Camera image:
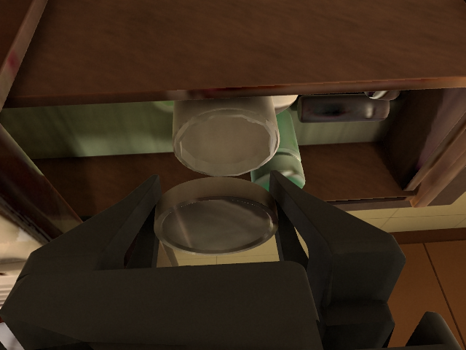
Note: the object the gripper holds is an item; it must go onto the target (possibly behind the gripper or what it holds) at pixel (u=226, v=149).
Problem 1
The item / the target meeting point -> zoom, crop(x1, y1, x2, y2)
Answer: crop(110, 80, 320, 290)
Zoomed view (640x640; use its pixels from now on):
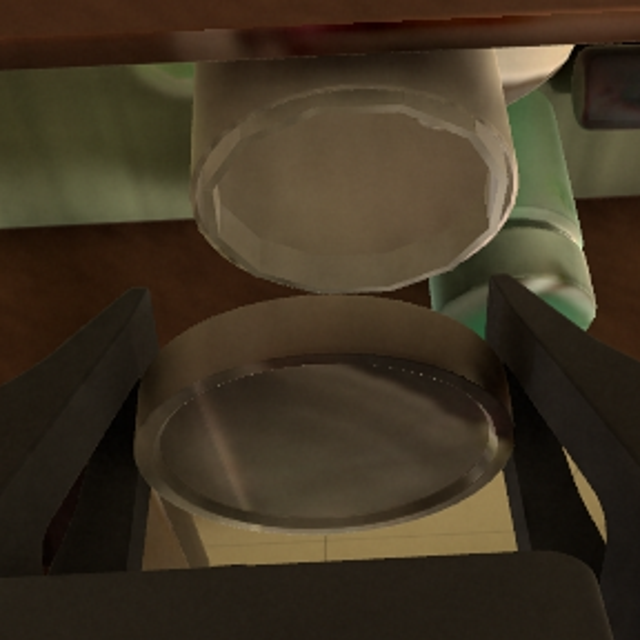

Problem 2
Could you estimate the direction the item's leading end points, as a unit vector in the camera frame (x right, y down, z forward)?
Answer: [-0.06, -0.80, 0.60]

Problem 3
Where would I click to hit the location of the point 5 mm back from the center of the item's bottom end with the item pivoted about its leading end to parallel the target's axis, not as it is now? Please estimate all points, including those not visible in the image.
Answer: [326, 433]

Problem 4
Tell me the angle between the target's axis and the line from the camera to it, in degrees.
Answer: 52

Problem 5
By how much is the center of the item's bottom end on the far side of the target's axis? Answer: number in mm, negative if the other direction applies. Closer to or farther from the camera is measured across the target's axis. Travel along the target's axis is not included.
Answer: 9.1

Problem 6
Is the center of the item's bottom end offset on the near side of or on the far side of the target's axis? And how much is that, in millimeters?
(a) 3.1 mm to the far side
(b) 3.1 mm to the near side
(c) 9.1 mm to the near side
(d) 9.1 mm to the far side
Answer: d

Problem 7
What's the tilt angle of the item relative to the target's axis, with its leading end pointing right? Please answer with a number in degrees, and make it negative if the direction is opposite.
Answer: 0

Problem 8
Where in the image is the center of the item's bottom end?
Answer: [324, 401]

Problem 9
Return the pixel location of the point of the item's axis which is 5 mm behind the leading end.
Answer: [326, 432]

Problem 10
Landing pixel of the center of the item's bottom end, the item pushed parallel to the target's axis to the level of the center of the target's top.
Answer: [317, 248]

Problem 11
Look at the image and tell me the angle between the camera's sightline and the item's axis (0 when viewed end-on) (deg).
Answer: 59

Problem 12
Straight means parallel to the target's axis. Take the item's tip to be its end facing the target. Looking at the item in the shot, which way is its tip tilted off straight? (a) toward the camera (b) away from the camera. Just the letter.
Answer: b

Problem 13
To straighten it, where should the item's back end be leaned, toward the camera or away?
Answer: It should be leaned away from the camera.
